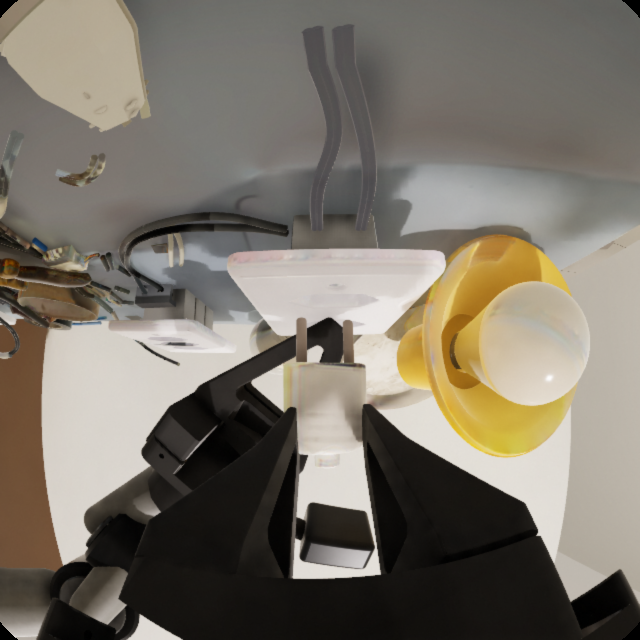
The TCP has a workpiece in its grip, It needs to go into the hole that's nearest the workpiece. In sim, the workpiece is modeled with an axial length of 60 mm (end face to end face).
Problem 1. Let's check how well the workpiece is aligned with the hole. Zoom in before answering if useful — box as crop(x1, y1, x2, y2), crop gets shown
crop(180, 240, 470, 530)
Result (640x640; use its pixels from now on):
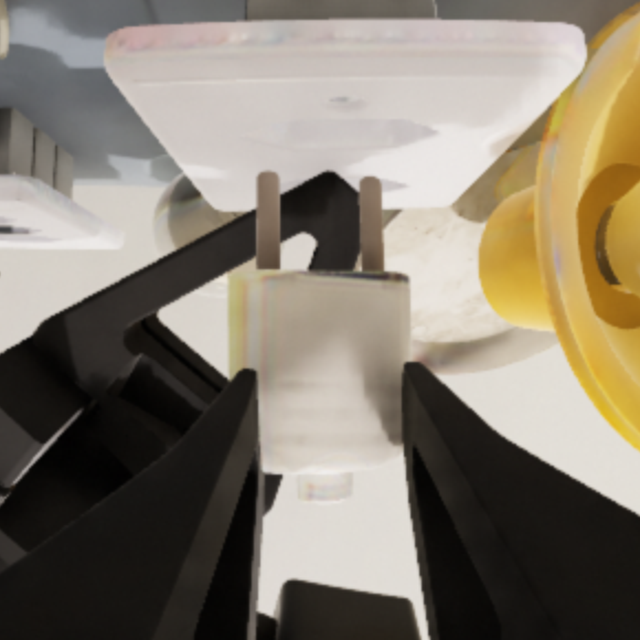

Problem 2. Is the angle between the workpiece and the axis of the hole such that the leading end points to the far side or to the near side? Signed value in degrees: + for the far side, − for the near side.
0

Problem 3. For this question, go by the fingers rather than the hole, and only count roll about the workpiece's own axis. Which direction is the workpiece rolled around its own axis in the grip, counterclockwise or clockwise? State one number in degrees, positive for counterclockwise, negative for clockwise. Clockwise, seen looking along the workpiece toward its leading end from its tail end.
-16

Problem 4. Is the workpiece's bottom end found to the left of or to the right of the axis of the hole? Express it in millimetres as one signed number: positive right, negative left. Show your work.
Leading end at (320, 174), hole at (342, 135)
Gap along the axis ≈ 8.4 mm
Pushed straight in, it lands at (319, 131)
Its miss has a component of 23.5 px left
Scale that way ≈ 5.19 px/mm
Offset = 23.5 / 5.19 = 4.5 mm
Answer: -4.5
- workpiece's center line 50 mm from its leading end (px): (324, 445)
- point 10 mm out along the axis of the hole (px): (344, 185)
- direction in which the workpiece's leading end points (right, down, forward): [-0.01, -0.97, 0.24]
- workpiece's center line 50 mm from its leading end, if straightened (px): (324, 444)
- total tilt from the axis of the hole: 0 deg
